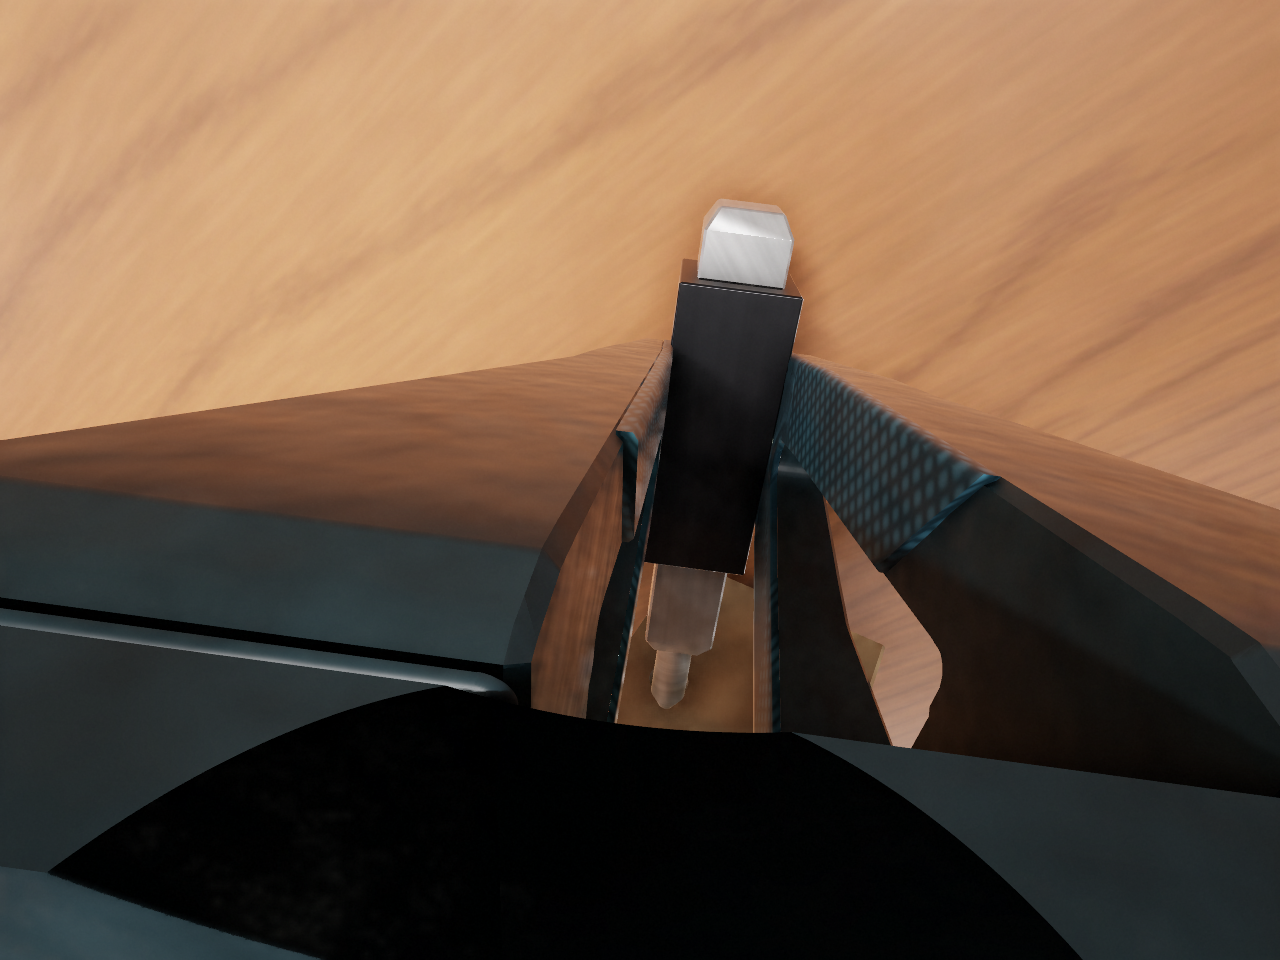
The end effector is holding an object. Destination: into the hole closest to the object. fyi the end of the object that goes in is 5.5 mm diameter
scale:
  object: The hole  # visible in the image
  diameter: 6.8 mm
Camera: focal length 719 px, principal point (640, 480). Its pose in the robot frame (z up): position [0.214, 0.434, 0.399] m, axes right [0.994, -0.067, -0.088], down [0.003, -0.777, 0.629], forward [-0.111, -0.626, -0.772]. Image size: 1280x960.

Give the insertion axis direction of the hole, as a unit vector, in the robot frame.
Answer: [-0.15, -0.99, 0.00]

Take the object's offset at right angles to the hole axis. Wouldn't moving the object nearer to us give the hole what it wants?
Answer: No

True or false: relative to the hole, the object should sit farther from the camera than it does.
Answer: True

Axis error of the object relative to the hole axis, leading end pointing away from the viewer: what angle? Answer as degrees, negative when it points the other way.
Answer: -12

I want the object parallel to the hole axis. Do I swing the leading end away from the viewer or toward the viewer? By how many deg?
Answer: away, 12°

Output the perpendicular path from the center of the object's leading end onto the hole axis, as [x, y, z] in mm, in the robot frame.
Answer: [0.4, -0.1, -6.4]

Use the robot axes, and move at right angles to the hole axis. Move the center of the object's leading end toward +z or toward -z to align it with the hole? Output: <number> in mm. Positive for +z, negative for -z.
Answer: -6.4

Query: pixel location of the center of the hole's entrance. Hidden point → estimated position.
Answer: (668, 679)

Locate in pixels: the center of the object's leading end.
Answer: (665, 704)

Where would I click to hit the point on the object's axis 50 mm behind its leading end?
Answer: (712, 428)

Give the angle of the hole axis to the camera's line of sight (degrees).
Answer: 36°

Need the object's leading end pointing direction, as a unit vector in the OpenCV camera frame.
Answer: [-0.11, 0.88, 0.47]

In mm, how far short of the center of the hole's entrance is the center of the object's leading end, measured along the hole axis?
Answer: 2.1 mm

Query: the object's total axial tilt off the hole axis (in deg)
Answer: 12°
